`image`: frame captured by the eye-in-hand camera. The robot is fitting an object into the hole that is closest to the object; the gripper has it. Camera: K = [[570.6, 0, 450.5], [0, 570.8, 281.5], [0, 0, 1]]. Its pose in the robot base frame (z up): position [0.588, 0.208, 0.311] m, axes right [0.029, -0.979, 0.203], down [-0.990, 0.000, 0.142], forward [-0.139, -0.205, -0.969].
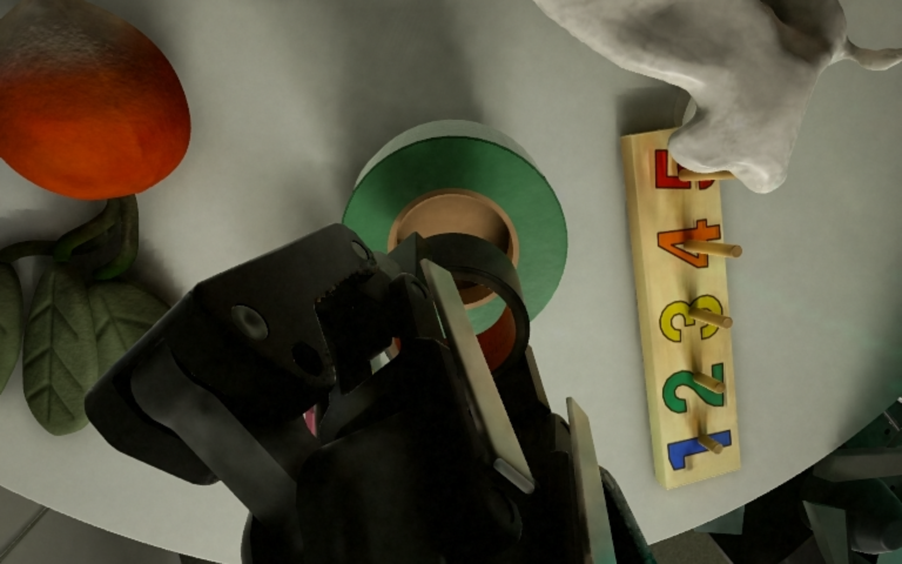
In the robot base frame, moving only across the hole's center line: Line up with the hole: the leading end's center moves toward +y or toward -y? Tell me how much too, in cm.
0.0 cm
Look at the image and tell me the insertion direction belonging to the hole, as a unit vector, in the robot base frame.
[0.28, -0.18, -0.94]
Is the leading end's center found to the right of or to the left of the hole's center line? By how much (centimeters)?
0.0 cm
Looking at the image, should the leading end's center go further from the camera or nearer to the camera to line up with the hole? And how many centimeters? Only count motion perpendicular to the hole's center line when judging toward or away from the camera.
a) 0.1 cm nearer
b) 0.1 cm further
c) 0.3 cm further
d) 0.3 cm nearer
d
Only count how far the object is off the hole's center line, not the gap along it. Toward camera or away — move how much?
3 mm toward the camera.
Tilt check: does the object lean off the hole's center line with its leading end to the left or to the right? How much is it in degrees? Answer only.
0°
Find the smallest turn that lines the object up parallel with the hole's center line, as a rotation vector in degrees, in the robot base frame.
[0, 4, -1]
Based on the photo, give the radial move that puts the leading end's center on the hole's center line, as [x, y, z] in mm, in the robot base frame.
[2.8, 0.0, 0.8]
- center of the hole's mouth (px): (453, 252)
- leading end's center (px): (453, 293)
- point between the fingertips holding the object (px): (453, 305)
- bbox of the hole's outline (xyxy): [393, 194, 513, 305]
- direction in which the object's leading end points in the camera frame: [-0.01, -0.48, 0.88]
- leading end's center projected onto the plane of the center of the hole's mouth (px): (452, 259)
